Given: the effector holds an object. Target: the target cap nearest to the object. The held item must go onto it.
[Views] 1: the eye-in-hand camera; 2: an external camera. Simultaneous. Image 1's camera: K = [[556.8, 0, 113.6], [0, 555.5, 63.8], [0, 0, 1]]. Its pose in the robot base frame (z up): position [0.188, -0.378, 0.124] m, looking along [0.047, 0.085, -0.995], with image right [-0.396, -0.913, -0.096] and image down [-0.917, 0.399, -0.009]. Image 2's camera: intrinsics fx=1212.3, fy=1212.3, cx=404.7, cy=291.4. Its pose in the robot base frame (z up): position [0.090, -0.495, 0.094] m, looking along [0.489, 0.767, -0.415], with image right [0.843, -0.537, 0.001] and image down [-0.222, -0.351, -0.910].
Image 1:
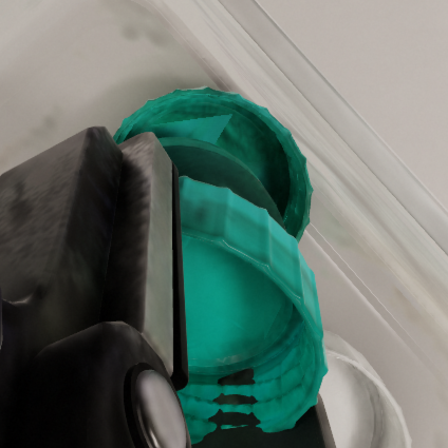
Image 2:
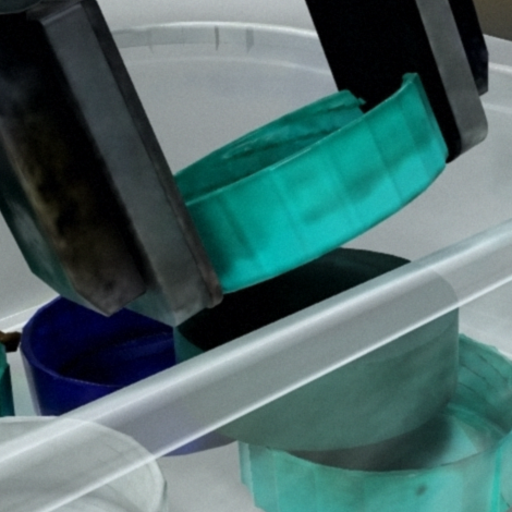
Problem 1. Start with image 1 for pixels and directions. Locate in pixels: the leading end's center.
[179, 279]
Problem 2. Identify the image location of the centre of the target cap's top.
[177, 254]
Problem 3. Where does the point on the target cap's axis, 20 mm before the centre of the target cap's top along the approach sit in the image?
[180, 302]
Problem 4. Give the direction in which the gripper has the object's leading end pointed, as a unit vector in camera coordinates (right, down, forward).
[0.26, -0.39, 0.88]
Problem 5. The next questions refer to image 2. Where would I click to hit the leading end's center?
[311, 226]
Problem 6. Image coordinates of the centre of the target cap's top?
[316, 301]
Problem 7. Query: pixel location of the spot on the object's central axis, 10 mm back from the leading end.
[275, 156]
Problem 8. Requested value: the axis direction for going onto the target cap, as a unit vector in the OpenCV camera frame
[0.00, 0.91, 0.41]
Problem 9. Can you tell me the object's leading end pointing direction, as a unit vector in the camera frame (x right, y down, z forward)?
[0.42, 0.86, 0.28]
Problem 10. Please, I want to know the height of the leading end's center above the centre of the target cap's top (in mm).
11 mm
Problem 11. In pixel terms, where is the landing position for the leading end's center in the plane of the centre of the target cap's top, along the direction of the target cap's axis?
[313, 301]
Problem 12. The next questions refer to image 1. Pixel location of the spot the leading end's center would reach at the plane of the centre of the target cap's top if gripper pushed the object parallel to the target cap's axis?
[178, 256]
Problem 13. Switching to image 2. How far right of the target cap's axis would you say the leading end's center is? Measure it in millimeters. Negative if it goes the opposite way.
0
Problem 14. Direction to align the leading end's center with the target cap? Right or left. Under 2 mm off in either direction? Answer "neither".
neither
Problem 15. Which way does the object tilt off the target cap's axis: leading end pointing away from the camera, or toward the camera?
Toward
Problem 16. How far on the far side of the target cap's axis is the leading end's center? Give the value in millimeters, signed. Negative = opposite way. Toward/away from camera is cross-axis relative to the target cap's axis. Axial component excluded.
0
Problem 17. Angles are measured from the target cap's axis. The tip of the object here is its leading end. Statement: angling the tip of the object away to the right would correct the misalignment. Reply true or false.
false
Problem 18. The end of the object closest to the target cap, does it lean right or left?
It leans right.
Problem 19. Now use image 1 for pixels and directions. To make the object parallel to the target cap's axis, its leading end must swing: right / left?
Left
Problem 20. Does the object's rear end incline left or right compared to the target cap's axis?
Left
